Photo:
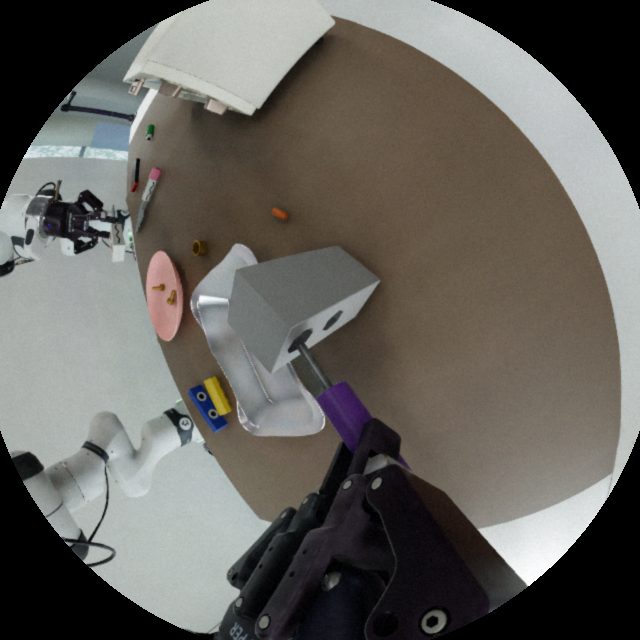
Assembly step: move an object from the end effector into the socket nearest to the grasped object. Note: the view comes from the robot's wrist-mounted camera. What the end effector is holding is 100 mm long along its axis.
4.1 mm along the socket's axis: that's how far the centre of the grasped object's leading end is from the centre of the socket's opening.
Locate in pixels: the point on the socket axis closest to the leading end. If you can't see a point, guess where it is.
(304, 345)
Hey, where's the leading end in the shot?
(300, 345)
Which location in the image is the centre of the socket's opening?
(300, 340)
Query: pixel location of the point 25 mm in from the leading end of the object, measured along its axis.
(321, 376)
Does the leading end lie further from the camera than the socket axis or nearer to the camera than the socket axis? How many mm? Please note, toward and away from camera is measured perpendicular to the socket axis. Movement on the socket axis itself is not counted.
Hard to tell from this view: probably between 9.0 mm nearer and 2.0 mm further. A closer look or another angle would help.
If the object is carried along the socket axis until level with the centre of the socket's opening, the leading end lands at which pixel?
(296, 340)
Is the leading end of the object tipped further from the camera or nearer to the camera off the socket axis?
further
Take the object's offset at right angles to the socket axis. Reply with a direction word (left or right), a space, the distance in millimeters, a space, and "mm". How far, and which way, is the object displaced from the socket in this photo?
left 2.0 mm
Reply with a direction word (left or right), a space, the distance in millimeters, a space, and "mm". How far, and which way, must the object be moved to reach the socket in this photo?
right 2.0 mm
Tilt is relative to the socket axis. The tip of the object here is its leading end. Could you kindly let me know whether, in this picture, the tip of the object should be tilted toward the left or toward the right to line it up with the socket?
The tip should be tilted toward the left.
